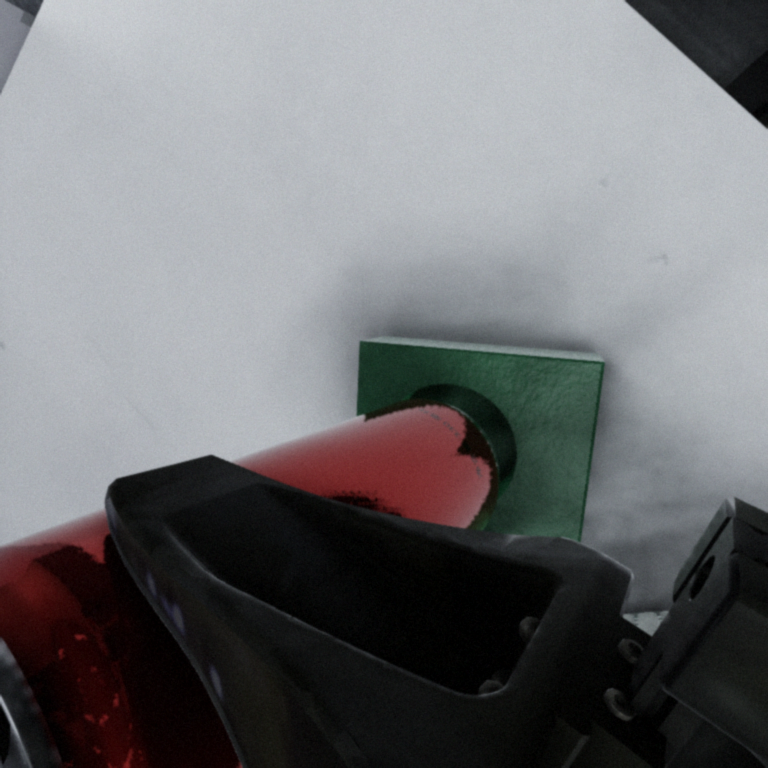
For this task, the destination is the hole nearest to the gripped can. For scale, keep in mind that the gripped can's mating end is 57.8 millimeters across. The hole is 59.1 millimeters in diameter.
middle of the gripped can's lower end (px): (435, 465)
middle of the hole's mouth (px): (446, 450)
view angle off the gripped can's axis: 32°
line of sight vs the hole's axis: 21°
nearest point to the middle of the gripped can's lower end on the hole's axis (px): (435, 465)
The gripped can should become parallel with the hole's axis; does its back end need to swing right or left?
right
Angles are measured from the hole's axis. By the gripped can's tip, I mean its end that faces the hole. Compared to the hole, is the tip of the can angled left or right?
Right.
